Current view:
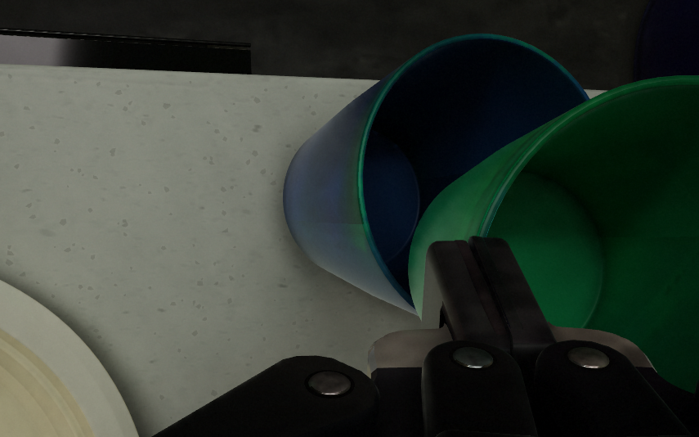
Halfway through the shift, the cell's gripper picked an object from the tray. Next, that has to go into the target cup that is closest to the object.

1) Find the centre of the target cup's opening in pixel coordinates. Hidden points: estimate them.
x=495, y=184

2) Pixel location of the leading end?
x=507, y=267

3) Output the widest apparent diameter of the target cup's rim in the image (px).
293 px

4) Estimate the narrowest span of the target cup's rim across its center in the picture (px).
246 px

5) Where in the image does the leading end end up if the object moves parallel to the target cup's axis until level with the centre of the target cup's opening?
x=488, y=267

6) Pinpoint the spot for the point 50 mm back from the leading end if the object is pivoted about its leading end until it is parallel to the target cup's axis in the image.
x=651, y=271

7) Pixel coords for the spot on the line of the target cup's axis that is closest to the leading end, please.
x=513, y=182

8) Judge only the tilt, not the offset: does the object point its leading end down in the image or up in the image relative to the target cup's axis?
up

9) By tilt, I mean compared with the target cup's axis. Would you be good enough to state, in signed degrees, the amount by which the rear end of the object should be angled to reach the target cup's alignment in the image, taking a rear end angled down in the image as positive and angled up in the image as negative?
-3°

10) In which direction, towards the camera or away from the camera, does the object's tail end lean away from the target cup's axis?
towards

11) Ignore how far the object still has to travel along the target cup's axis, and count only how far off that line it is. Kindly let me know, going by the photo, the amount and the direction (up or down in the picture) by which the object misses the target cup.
Down, 21 mm

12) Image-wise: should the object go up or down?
Up

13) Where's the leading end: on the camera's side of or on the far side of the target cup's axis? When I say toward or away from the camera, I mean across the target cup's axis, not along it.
camera's side
